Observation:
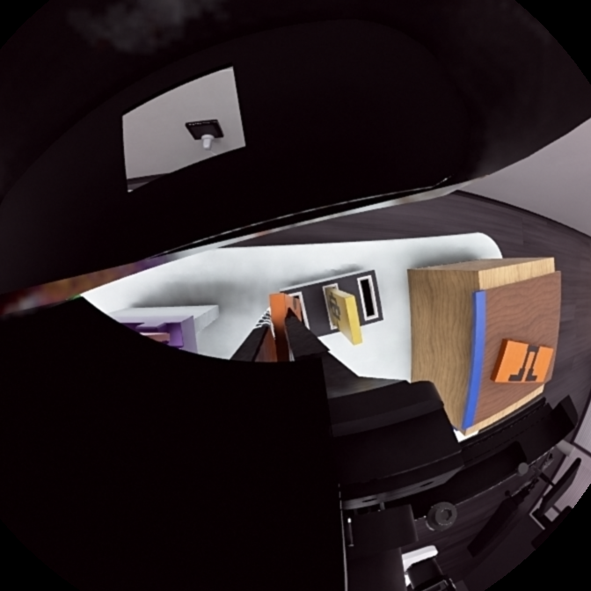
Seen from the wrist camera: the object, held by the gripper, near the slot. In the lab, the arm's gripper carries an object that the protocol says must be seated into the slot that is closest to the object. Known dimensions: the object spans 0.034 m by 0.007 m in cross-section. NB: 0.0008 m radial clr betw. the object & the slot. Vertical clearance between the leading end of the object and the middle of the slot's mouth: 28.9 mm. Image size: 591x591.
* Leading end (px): [297, 320]
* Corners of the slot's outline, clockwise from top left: [288, 296], [299, 293], [308, 333], [297, 335]
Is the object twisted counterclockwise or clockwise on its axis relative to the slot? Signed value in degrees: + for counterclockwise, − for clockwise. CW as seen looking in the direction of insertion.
-7
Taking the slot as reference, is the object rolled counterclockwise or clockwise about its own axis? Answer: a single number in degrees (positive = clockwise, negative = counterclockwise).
7
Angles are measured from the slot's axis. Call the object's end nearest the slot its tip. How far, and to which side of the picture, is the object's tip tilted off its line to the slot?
8° to the right
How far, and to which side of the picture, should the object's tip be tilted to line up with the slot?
8° to the left
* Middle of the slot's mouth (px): [298, 315]
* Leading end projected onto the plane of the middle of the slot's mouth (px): [295, 314]
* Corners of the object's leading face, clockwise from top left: [291, 299], [299, 299], [303, 341], [294, 341]
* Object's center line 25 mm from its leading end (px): [294, 322]
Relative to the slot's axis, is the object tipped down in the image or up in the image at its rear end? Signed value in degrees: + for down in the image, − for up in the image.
-9
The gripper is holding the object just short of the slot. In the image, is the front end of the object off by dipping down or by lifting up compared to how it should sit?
down
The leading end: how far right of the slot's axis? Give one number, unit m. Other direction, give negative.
-0.0031
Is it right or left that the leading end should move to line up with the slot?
Right
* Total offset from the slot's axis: 0.0032 m
